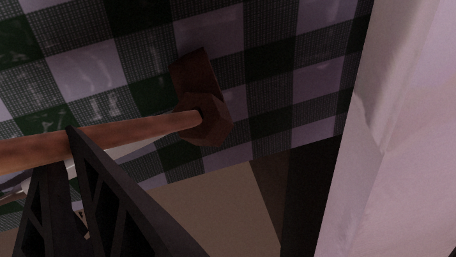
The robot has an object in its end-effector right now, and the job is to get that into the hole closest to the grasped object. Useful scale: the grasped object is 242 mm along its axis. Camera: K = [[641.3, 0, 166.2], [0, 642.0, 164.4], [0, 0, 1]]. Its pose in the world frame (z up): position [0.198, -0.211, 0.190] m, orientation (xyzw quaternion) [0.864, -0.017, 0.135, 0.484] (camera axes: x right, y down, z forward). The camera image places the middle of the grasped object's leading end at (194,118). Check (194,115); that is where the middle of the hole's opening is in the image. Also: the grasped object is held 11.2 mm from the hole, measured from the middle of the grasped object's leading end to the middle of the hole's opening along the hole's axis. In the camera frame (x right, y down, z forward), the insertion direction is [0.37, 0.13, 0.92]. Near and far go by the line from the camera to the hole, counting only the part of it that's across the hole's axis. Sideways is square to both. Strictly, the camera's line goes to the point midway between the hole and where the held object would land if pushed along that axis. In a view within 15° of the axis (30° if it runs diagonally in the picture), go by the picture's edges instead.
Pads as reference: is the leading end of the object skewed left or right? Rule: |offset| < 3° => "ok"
ok
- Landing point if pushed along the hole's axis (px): (203,123)
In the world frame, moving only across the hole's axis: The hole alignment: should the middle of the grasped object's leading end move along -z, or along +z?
-z
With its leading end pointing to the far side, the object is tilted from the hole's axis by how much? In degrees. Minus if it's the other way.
13
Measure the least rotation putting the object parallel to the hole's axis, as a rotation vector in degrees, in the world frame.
[-13, -9, -1]
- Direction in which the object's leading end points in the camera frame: [0.28, -0.12, 0.95]
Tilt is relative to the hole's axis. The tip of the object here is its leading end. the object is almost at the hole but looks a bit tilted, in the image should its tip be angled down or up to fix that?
its tip should be angled down.
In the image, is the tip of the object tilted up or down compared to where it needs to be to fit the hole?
up
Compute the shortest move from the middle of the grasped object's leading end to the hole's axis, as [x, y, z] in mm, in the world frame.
[-2.3, 0.0, -4.9]
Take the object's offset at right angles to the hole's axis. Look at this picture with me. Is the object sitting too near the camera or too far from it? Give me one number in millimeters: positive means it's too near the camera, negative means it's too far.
+5 mm
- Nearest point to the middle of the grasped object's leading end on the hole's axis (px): (185,109)
